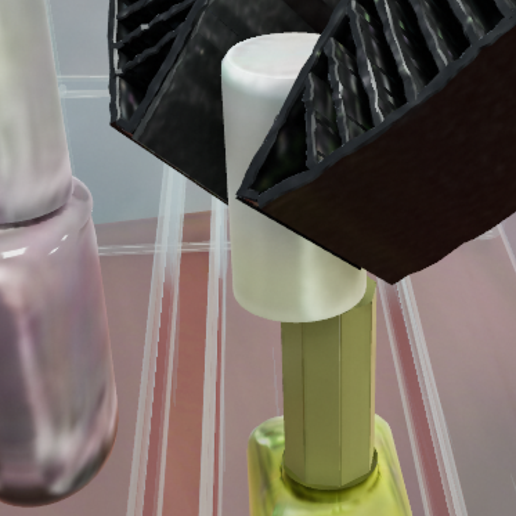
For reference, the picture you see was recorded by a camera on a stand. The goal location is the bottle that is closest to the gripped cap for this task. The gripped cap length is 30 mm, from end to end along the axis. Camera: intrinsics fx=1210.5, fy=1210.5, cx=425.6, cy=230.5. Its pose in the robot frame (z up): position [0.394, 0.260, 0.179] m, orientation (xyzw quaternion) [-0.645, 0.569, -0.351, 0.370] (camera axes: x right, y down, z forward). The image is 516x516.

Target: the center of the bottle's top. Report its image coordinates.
(328, 288)

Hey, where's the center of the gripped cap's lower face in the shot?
(300, 286)

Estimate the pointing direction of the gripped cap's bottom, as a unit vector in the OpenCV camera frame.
[-0.02, 0.88, 0.48]

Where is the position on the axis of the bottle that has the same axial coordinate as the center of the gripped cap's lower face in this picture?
(328, 277)

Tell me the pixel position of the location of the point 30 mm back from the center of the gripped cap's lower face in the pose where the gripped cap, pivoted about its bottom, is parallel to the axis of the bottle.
(295, 54)

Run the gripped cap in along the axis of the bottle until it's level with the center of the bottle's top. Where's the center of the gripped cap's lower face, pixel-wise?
(300, 297)

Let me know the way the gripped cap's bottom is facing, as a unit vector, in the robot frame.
[0.00, -0.01, -1.00]

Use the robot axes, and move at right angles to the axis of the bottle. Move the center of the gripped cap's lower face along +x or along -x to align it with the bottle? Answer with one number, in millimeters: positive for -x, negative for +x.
-2.6

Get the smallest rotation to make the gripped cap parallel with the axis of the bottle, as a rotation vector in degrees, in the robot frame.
[1, 0, 0]

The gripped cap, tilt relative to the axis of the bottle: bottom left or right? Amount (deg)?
right, 1°

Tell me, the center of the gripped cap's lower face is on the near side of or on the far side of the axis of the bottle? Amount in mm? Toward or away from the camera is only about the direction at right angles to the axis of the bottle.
near side, 2.0 mm

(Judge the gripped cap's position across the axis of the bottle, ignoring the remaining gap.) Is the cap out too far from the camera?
No
